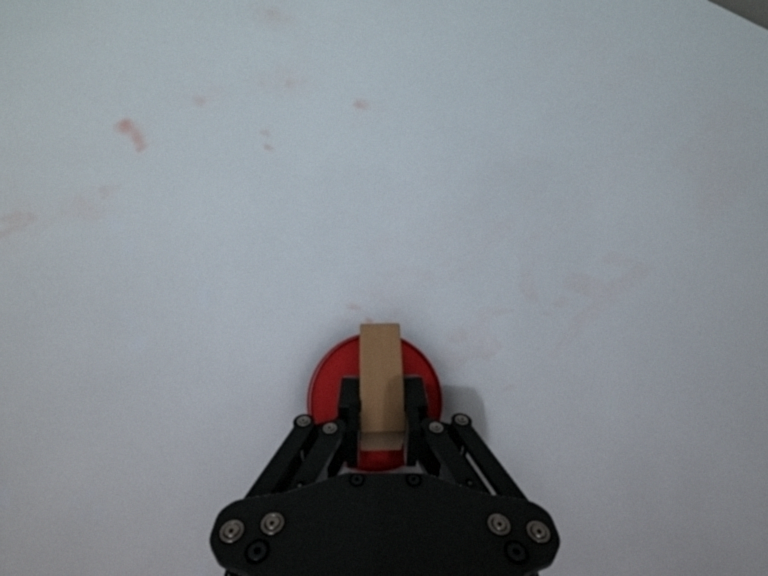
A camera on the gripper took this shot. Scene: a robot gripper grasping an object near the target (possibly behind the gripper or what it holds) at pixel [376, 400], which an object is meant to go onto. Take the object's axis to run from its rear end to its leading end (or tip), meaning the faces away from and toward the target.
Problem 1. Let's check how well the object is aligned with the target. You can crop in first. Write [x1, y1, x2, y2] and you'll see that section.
[260, 270, 550, 560]
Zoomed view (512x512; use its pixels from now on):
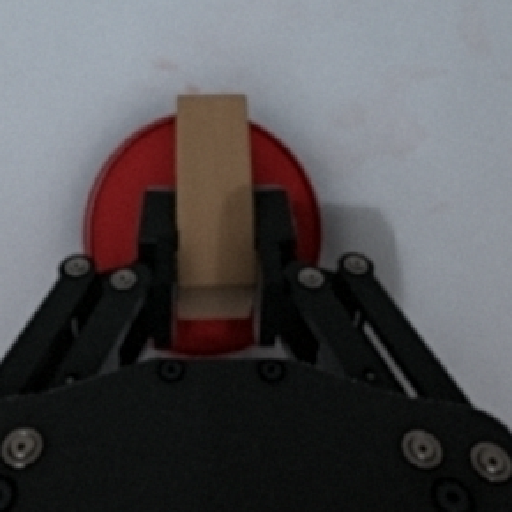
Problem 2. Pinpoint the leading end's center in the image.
[211, 226]
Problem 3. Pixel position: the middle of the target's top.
[206, 229]
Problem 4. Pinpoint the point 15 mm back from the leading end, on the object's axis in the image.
[212, 205]
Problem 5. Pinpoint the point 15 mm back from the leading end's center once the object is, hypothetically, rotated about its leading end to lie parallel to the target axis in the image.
[218, 226]
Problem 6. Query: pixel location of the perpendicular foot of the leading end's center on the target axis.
[210, 229]
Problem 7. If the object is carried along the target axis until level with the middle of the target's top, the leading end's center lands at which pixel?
[207, 227]
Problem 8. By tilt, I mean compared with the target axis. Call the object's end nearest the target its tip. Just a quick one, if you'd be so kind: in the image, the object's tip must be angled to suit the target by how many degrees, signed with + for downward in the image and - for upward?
-19°
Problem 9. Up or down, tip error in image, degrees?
Down 19°
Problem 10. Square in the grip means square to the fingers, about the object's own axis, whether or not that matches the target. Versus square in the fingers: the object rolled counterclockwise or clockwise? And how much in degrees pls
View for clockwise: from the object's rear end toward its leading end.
Counterclockwise, 1°
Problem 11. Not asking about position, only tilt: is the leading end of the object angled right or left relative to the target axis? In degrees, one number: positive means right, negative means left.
+5
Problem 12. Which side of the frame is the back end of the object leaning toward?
Left
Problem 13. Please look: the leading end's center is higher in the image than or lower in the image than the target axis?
Higher
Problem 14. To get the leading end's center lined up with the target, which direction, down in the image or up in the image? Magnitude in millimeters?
Down, 1 mm
